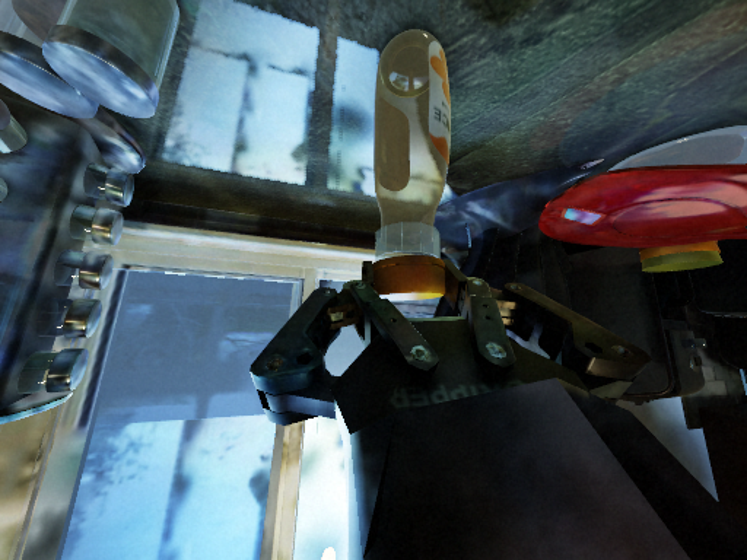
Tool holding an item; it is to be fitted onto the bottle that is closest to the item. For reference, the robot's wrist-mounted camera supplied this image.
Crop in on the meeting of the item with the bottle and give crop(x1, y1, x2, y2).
crop(340, 200, 490, 350)
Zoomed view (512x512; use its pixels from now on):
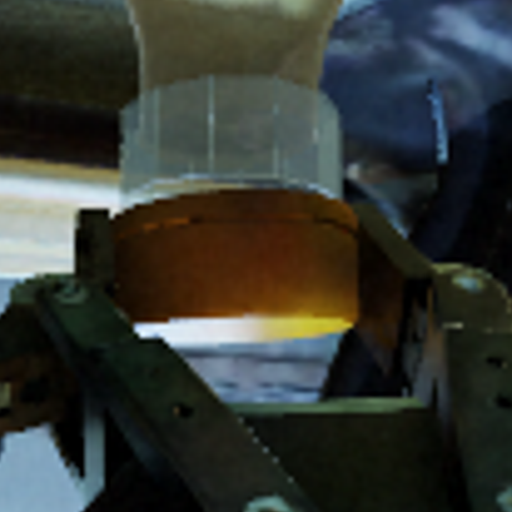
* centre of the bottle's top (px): (226,208)
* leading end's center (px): (225,224)
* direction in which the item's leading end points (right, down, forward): [-0.02, -0.98, 0.20]
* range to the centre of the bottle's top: 16.5 cm
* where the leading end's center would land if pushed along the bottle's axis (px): (225,208)
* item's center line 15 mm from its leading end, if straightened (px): (225,292)
